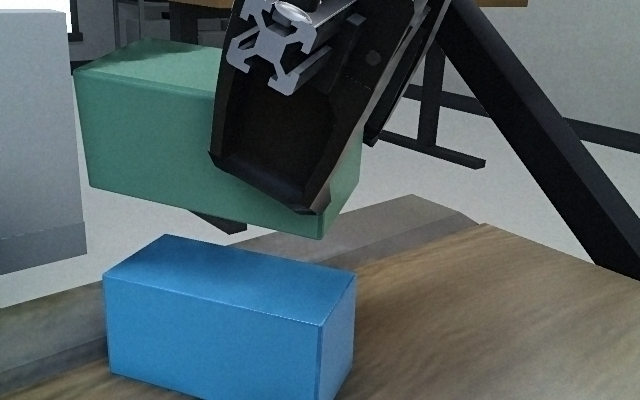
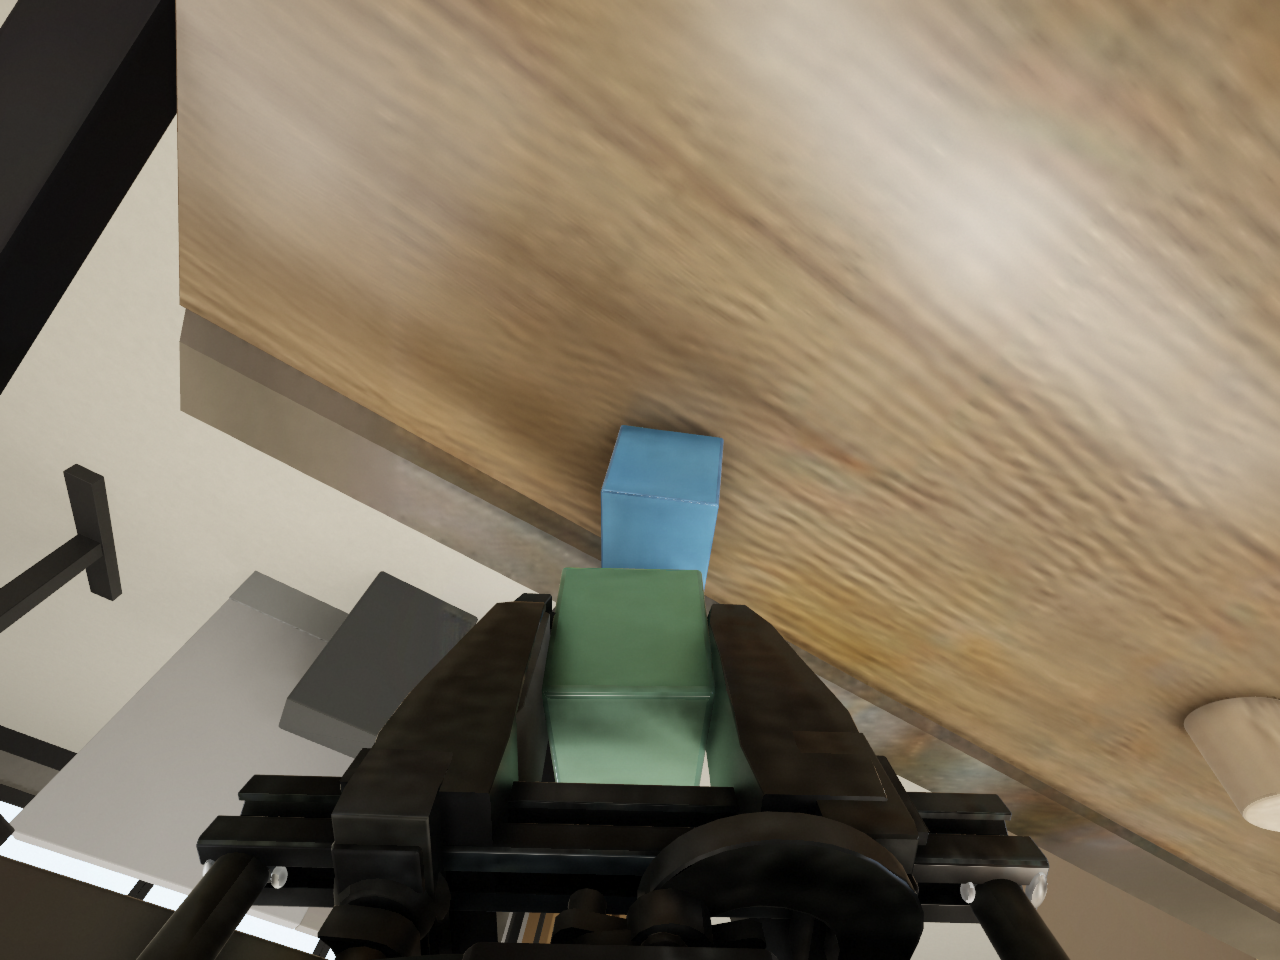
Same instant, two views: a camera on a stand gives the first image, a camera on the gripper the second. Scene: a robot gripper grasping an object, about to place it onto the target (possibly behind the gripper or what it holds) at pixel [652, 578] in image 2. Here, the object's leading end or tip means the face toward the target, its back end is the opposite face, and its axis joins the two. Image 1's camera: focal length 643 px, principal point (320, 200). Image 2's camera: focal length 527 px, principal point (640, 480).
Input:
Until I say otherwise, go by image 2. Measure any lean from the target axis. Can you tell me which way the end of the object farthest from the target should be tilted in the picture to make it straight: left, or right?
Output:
Left
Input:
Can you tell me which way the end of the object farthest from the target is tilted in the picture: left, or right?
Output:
Right
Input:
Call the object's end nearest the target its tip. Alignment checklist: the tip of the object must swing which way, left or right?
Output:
right
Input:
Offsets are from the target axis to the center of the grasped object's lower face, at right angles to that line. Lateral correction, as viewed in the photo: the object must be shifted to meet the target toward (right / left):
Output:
Right
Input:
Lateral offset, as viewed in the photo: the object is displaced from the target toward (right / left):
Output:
Left
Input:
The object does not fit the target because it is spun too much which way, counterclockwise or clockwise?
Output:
counterclockwise
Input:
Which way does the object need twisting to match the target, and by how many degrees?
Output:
Clockwise, 1.7°
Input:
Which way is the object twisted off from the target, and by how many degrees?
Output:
Counterclockwise, 1.7°
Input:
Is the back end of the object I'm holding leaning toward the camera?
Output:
Yes.
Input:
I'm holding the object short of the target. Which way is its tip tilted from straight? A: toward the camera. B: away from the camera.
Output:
B
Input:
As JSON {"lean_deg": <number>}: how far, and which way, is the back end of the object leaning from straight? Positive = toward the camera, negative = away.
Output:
{"lean_deg": 4.3}
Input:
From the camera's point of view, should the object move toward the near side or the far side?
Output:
Toward the near side.
